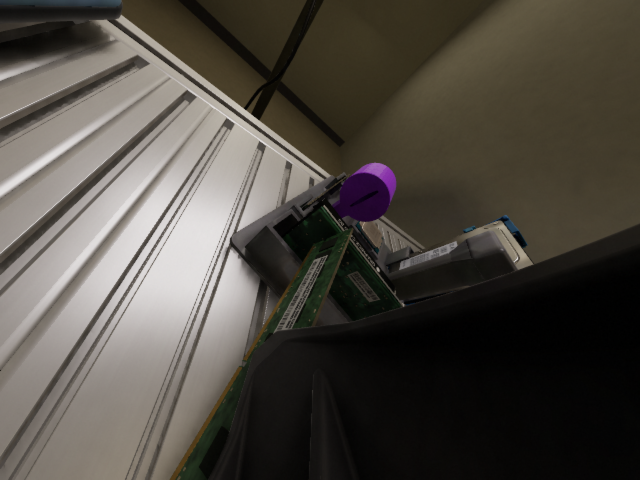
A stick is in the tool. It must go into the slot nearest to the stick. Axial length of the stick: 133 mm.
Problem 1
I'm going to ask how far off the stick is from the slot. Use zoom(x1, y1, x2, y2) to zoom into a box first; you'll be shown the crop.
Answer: zoom(190, 110, 430, 350)
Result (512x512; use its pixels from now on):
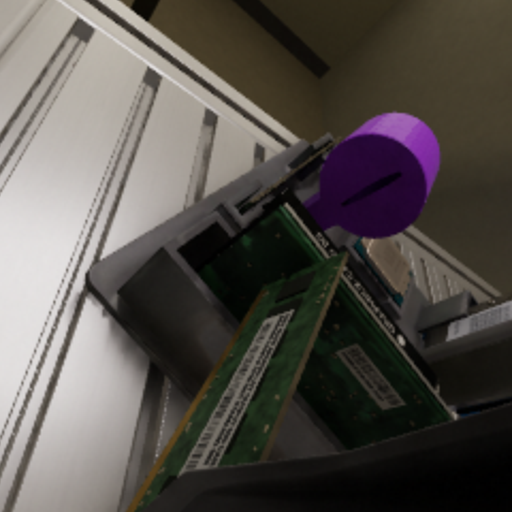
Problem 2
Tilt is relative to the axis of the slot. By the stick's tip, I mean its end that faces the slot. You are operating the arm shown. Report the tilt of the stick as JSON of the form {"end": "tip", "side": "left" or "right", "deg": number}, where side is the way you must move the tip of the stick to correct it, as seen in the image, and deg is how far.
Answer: {"end": "tip", "side": "right", "deg": 4}
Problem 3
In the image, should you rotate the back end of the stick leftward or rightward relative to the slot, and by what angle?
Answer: Leftward, 4°
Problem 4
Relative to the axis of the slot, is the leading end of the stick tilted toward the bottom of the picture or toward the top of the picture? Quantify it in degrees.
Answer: 6° up
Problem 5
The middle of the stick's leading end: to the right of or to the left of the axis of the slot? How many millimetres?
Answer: 2.6 mm right
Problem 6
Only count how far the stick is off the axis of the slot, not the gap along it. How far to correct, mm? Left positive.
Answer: 2.6 mm
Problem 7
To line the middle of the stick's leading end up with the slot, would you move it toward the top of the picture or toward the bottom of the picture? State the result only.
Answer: Down
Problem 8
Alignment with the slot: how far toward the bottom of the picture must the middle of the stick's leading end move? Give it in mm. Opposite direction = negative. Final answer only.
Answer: 7.1
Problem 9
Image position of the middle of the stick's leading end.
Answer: (302, 272)
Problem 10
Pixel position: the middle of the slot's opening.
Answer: (369, 189)
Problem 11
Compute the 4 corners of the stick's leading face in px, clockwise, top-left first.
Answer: (263, 287), (346, 250), (349, 254), (265, 290)
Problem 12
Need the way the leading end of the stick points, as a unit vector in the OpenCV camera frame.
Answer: [0.36, -0.60, 0.71]
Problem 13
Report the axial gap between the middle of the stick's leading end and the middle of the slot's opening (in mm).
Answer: 89.5
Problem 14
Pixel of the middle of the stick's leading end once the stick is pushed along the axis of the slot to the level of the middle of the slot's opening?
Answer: (377, 175)
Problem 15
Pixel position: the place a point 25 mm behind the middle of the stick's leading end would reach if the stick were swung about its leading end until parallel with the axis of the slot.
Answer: (262, 324)
